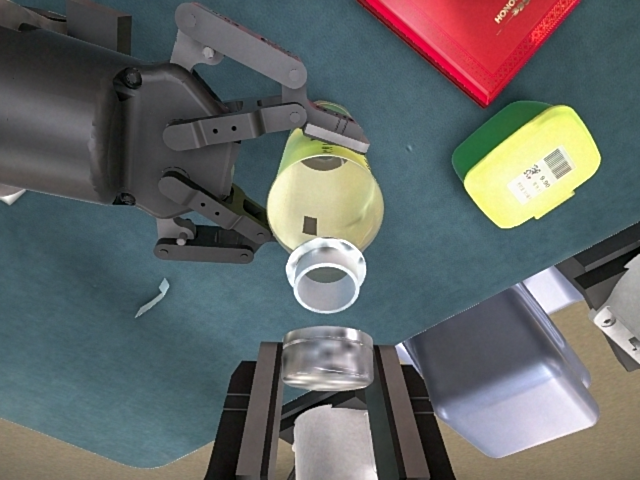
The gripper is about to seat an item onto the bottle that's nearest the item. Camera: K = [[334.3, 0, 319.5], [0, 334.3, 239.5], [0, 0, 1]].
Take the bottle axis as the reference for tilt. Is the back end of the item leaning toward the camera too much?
No
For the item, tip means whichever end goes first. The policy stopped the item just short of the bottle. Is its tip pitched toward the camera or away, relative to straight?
Its tip is pitched toward the camera.
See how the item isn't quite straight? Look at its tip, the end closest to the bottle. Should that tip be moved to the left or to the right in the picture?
Left
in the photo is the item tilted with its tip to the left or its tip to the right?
right
